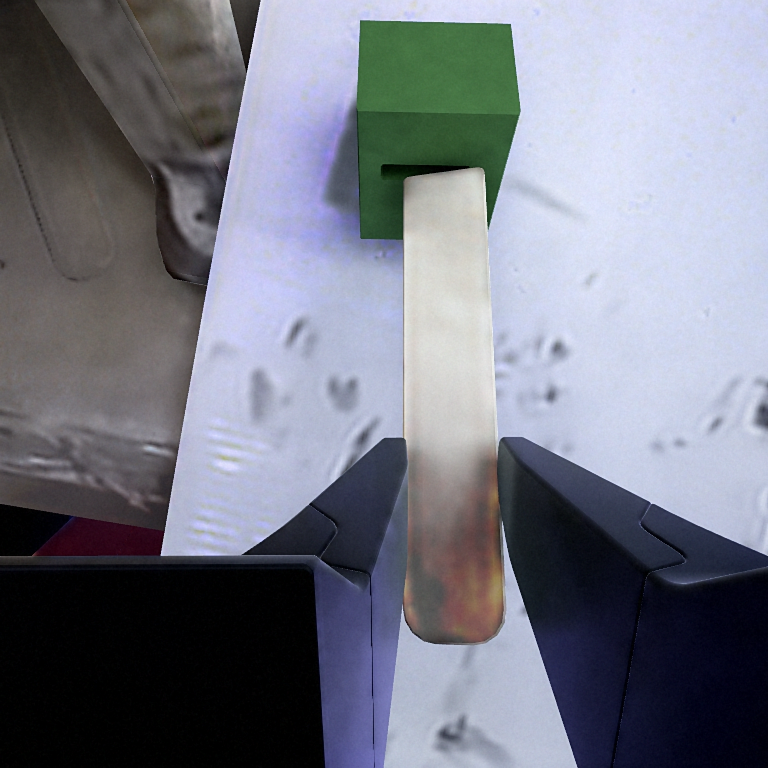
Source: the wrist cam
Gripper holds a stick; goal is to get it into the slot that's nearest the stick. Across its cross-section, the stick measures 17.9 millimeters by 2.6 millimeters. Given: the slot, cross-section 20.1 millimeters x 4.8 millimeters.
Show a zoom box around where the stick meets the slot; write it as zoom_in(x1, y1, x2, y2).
zoom_in(230, 130, 660, 560)
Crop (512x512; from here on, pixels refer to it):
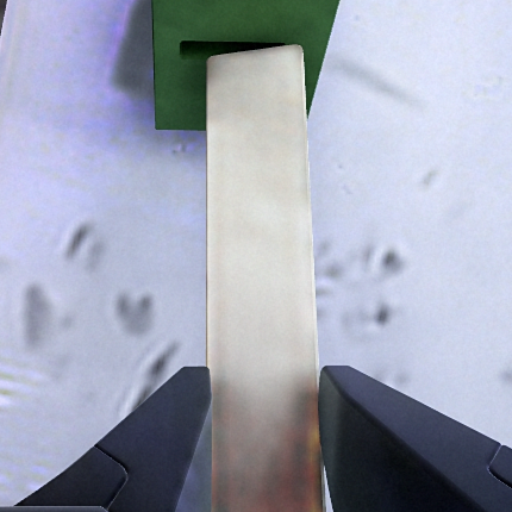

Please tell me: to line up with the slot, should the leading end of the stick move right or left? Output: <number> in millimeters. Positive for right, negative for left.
-4.1

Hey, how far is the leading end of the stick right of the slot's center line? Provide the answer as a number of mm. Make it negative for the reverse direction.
4.1
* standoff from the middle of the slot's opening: 2.7 mm
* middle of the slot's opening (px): (232, 51)

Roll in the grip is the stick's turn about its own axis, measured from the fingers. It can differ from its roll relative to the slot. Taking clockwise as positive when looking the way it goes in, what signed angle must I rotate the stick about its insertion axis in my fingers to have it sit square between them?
13°

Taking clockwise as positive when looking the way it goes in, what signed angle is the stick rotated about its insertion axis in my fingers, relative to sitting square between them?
-13°
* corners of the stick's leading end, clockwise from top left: (205, 55), (302, 41), (303, 50), (208, 63)

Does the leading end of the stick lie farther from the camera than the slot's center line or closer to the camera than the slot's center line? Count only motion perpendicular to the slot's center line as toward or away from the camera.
closer

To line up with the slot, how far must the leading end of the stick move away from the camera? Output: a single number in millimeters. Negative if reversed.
2.0
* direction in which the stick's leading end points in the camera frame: [0.01, -0.95, 0.32]

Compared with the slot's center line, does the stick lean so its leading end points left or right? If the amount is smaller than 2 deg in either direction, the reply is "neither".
neither
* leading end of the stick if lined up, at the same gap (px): (232, 62)

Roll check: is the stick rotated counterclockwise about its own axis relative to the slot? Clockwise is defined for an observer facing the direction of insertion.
yes
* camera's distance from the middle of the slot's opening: 14.6 cm
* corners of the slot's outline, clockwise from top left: (179, 40), (286, 42), (283, 61), (179, 59)
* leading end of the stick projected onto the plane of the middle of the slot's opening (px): (253, 41)

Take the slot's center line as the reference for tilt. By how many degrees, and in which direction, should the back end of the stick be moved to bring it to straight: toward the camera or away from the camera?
6°, toward the camera

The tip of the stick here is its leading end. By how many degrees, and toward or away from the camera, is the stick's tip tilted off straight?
6 degrees, toward the camera.
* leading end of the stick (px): (254, 52)
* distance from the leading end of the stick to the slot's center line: 4.6 mm
